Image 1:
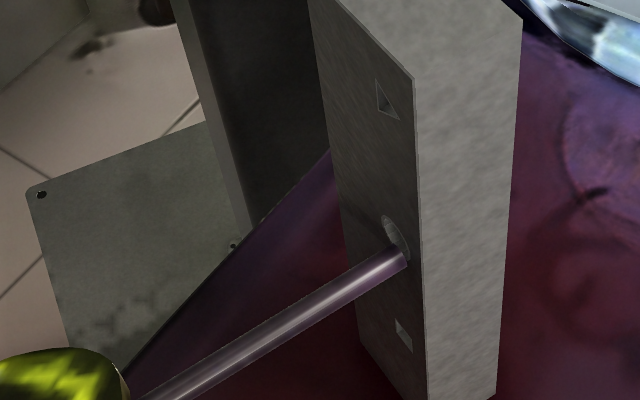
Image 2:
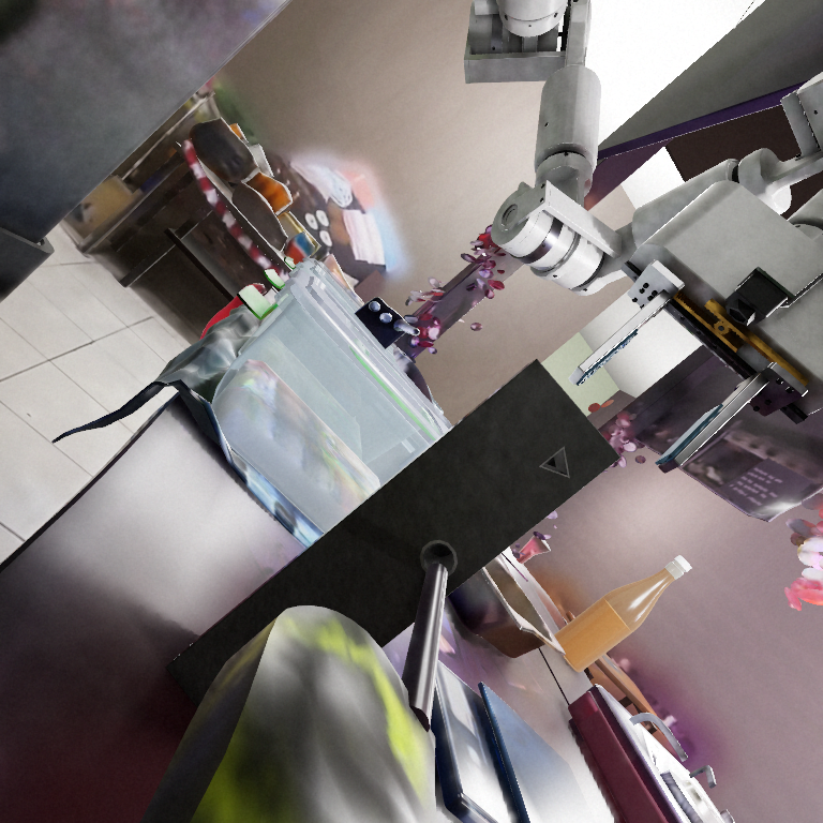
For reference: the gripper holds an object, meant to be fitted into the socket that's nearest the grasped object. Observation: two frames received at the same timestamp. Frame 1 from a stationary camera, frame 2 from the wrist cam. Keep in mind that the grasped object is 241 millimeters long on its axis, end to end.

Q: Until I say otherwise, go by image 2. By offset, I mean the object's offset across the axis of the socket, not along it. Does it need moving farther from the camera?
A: No.
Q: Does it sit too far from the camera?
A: Yes.
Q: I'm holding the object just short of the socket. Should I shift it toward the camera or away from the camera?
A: I should shift it toward the camera.
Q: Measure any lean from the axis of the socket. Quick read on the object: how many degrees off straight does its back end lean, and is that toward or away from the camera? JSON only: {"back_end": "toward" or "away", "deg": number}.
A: {"back_end": "away", "deg": 2.7}
